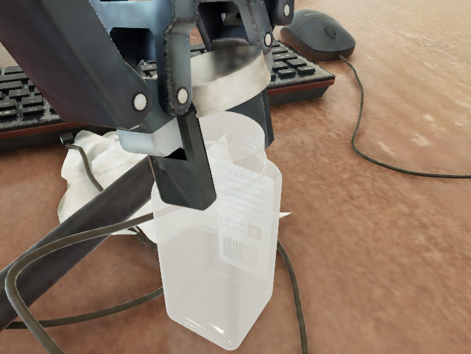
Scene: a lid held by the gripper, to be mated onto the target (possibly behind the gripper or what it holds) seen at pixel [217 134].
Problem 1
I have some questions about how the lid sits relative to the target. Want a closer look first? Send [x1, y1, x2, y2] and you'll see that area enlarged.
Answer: [130, 10, 300, 180]
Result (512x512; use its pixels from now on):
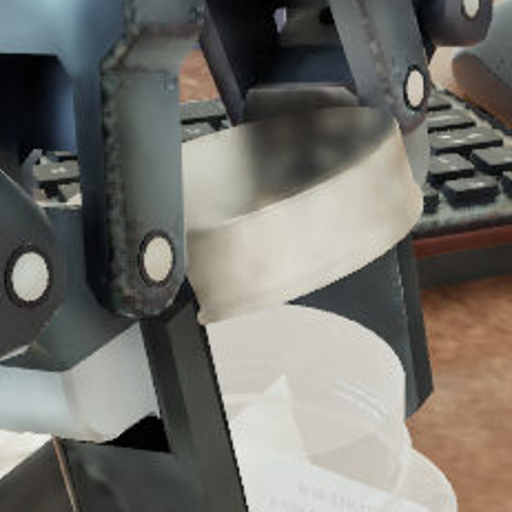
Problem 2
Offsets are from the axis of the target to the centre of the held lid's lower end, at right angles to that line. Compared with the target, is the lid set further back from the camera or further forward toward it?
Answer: Further back
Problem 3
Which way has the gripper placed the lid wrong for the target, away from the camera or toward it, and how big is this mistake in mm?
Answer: Away from the camera, 3.9 mm.
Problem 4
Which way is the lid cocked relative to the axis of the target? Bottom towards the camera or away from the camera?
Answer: Towards
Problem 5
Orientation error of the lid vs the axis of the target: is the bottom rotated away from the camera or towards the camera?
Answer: Towards
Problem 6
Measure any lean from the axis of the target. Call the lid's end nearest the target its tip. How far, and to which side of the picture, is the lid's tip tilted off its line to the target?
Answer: 17° to the right
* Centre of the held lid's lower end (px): x=245, y=253
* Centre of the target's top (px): x=263, y=374
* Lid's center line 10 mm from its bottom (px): x=220, y=175
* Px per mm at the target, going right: 7.9
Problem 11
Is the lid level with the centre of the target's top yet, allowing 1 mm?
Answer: No
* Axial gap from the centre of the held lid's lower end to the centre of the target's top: 14.8 mm
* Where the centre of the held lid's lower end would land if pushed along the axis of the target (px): x=246, y=358
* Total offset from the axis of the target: 4.4 mm
